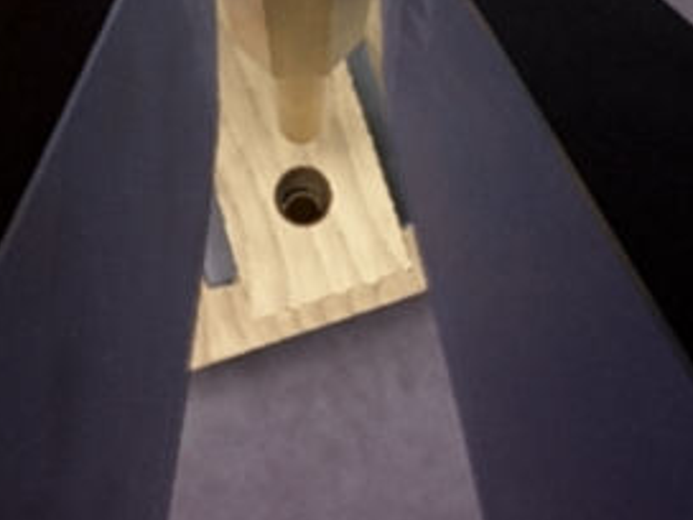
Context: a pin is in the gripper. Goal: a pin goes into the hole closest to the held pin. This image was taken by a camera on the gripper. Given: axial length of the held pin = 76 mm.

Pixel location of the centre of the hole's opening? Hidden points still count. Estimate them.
(303, 195)
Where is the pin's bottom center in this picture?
(300, 123)
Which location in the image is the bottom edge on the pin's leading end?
(300, 146)
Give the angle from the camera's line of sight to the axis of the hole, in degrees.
4
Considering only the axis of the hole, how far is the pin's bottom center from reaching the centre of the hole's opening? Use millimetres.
Unclear when looking along the axis: probably 0 to 11 mm. A look from the side would settle it.
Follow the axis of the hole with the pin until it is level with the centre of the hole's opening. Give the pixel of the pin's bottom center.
(300, 130)
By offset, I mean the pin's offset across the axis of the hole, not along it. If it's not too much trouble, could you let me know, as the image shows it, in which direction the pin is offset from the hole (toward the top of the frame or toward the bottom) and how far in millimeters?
Toward the top of the frame, 9 mm
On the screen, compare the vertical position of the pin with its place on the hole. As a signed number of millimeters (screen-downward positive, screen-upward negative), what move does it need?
+9 mm
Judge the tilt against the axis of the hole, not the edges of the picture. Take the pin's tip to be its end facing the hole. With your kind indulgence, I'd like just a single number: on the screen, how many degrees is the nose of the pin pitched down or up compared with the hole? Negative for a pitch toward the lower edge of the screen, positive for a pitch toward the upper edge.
-4°
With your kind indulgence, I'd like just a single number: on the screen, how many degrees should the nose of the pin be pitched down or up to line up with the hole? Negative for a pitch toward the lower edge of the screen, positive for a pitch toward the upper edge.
+4°
